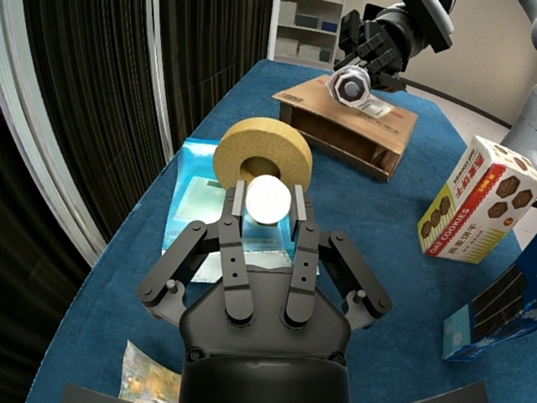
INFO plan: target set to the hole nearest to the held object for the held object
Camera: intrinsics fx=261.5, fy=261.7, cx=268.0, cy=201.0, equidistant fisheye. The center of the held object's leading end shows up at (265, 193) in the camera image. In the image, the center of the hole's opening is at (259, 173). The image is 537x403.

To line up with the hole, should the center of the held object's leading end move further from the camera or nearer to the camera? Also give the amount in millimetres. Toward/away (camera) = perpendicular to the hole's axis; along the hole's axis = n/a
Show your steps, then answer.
Leading end at (265, 193), hole at (259, 173)
Gap along the axis ≈ 30.8 mm
Pushed straight in, it lands at (272, 170)
Its miss has a component of 7.0 px nearer to the camera
Scale that way ≈ 0.86 px/mm
Offset = 7.0 / 0.86 = 8.1 mm
Final answer: further, 8.1 mm

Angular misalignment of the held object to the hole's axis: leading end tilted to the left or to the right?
left

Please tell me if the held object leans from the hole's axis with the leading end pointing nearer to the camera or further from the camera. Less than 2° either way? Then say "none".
further

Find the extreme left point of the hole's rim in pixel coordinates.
(239, 167)

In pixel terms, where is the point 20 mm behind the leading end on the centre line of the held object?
(268, 201)

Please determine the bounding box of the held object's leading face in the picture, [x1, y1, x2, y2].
[246, 174, 284, 212]

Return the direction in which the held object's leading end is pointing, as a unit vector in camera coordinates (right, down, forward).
[-0.10, -0.30, 0.95]

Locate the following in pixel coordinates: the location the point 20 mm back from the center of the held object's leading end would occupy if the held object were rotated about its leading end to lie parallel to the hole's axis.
(260, 211)
